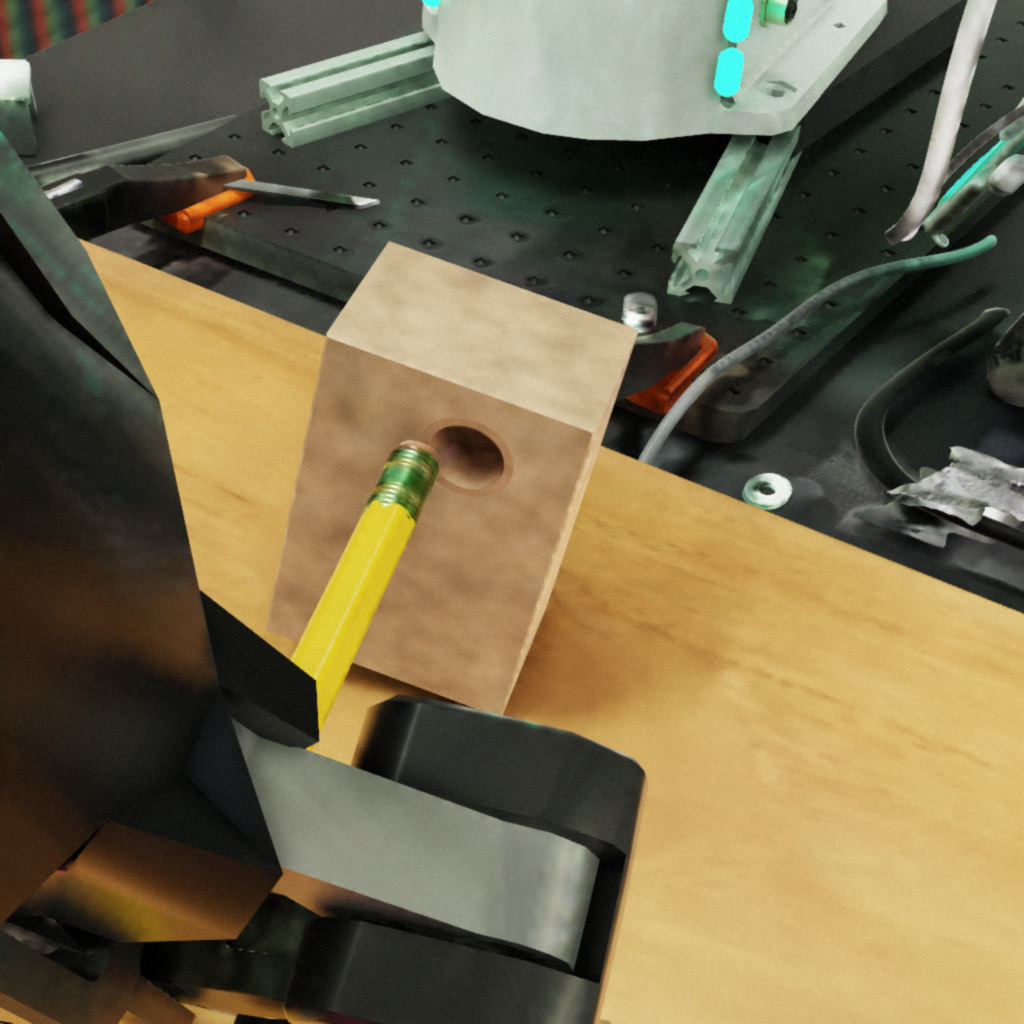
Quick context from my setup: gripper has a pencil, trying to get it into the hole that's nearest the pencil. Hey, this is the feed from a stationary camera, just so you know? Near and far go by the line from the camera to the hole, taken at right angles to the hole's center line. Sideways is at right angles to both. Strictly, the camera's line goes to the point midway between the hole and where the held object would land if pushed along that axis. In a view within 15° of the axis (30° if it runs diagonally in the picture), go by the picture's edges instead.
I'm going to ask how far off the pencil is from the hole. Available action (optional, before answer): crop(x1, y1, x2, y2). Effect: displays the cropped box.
crop(270, 250, 620, 600)
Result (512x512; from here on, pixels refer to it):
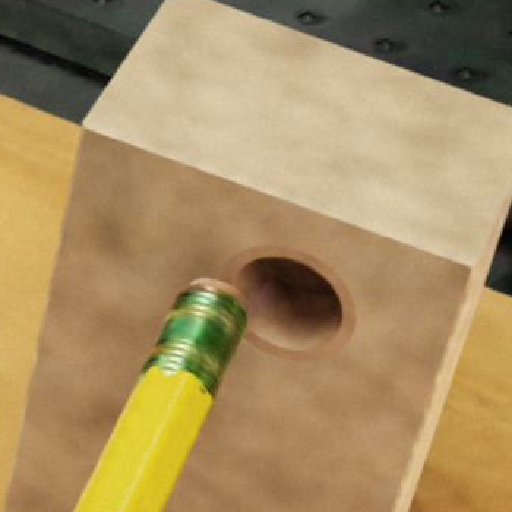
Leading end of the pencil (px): (222,292)
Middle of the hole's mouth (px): (286,303)
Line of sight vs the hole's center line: 38°
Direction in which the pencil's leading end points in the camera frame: [0.26, -0.64, 0.73]
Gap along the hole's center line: 10.9 mm
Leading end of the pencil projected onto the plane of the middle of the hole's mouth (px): (249,242)
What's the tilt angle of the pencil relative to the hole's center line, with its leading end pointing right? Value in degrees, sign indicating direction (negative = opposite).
-2
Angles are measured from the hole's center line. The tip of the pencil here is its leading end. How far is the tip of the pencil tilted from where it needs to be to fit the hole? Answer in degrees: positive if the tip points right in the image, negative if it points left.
-2°
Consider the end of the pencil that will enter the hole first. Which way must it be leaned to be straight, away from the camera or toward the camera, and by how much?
Away from the camera, 4°
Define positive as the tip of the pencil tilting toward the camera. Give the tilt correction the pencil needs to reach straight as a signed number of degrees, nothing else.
-4
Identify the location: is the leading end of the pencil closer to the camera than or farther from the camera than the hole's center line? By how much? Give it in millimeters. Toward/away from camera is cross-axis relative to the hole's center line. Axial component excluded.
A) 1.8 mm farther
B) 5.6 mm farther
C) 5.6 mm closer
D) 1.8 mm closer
C
